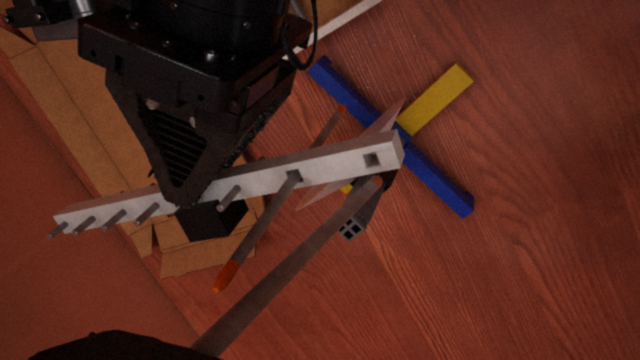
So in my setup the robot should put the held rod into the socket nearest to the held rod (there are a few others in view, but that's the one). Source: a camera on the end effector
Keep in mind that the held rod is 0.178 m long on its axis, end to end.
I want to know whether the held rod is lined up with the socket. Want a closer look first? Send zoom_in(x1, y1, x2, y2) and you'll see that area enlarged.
zoom_in(300, 140, 410, 250)
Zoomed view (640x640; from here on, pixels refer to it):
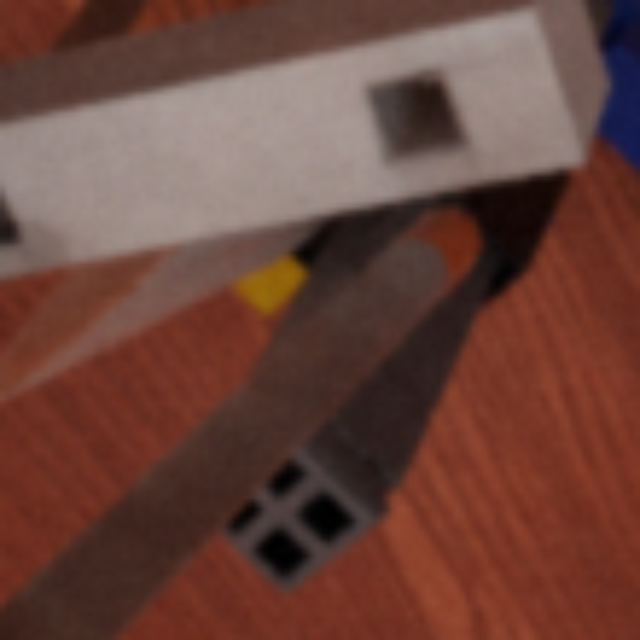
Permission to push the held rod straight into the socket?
No. Swing the held rod's back end 8° to the right and 12° away from the viewer, pivoting on its leading end. Move the held rod 6.7 mm to the left and 6.0 mm toward the viewer. Then guide it straight in.
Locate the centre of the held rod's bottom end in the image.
(460, 228)
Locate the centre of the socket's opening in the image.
(413, 118)
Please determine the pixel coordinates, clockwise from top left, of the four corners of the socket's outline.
(363, 91), (439, 74), (464, 145), (388, 161)
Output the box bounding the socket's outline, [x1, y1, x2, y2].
[363, 74, 464, 161]
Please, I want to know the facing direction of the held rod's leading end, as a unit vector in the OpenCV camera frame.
[0.35, -0.24, 0.91]
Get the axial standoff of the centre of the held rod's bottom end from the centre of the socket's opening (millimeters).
2.5 mm
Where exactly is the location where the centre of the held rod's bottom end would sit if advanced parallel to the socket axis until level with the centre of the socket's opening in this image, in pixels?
(466, 213)
